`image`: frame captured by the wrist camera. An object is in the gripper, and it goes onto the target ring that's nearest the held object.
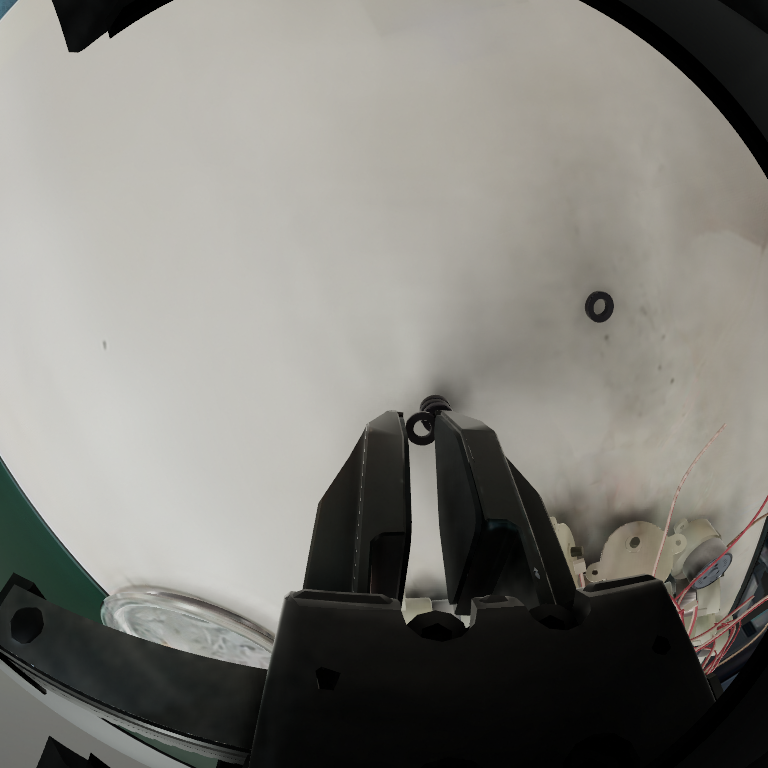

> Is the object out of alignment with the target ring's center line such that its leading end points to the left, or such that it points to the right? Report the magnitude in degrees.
Left, 3°

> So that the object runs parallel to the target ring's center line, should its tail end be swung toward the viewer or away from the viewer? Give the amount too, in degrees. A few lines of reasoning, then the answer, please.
If it were straight, the object would be seen about 30° from end-on
It's seen about 14° from end-on
Its tail end leans 30 - 14 = 16° toward the viewer, so its leading end points away from the viewer
Final answer: Away, 16°

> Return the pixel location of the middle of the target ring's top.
(438, 419)

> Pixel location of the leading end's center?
(421, 427)

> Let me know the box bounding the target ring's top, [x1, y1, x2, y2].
[422, 405, 455, 434]

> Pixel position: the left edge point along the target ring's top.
(422, 422)

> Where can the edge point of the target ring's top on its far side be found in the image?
(440, 434)

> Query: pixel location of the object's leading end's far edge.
(424, 443)

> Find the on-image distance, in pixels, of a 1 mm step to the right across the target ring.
3.5

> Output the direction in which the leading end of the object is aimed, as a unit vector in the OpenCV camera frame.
[0.02, -0.12, 0.99]

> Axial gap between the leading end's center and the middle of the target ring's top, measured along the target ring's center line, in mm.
3.2 mm

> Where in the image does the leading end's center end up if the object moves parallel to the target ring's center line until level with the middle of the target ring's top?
(421, 422)

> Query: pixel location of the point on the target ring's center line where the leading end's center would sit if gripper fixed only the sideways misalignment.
(439, 425)

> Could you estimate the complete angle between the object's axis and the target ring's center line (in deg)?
17°
